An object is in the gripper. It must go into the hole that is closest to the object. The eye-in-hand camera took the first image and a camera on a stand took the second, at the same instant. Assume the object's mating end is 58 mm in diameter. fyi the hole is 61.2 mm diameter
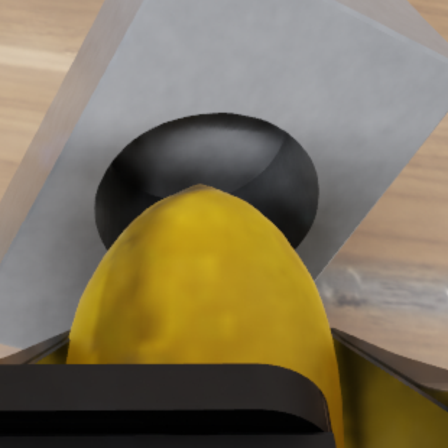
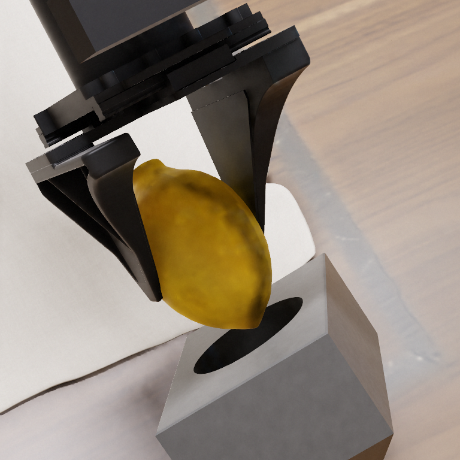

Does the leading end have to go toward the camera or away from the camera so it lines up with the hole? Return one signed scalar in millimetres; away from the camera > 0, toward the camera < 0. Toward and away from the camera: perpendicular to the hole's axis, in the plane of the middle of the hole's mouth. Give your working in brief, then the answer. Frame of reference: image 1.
Image 1: leading end at (200, 185), hole at (209, 208)
Image 2: leading end at (257, 327), hole at (247, 334)
Let g be the gap along the axis, d the offset away from image 1's camera, and s the offset to the right in image 1
s ≈ -1.5 mm
In image 1 it looks -6.1 mm out along the axis: 0.66 g + 0.76 d = -6.1
In image 2 it looks 0.5 mm out along the axis: 0.97 g + 0.21 d - 0.09 s = 0.5
Solving: g = 2.6 mm, d = -10.3 mm
=> 10.3
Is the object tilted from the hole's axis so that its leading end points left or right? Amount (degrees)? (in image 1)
right, 8°
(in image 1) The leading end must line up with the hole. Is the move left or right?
right
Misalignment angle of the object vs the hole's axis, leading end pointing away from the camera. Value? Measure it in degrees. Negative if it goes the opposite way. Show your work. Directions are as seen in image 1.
If it were straight, the object would be seen about 39° from end-on
It's seen about 62° from end-on
Its tail end leans 62 - 39 = 23° away from the camera, so its leading end points toward the camera
=> -23
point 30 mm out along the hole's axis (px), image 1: (223, 294)
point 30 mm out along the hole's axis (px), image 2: (212, 282)
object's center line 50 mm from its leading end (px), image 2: (196, 241)
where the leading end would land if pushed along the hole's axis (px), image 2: (260, 332)
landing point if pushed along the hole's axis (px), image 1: (199, 179)
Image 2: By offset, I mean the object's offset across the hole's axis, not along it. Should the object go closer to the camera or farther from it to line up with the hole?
Farther
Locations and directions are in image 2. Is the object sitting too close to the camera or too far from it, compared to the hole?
Too close
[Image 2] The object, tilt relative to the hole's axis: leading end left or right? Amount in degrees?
right, 1°
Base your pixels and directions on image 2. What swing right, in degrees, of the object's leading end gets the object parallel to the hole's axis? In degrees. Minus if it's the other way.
-1
